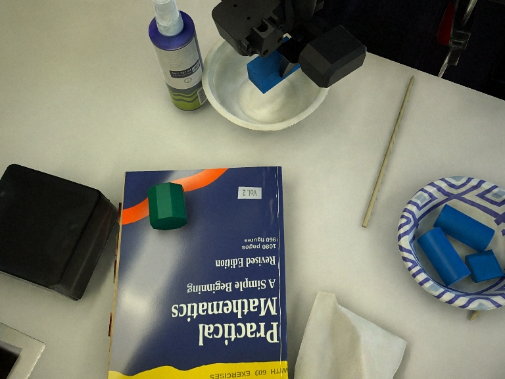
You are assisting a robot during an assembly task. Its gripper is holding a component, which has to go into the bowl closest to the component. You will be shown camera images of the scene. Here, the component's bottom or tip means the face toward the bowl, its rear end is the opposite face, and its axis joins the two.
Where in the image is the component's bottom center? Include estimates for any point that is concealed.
(275, 72)

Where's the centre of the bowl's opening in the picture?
(266, 72)

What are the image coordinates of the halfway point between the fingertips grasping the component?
(275, 67)

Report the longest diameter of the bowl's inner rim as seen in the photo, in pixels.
116 px

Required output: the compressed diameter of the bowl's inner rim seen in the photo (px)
97 px

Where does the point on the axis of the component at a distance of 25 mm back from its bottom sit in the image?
(274, 60)

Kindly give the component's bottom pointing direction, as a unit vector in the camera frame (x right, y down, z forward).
[0.07, 0.37, 0.92]

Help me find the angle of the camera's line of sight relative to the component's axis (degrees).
33.6°

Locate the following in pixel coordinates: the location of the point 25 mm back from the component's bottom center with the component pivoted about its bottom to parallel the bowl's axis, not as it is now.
(275, 59)

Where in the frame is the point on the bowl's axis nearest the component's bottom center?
(266, 71)

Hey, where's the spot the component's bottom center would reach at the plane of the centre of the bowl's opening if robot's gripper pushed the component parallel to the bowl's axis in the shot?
(275, 73)

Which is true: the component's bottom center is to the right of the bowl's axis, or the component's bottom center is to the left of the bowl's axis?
Right

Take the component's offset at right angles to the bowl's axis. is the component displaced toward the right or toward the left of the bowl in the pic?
toward the right
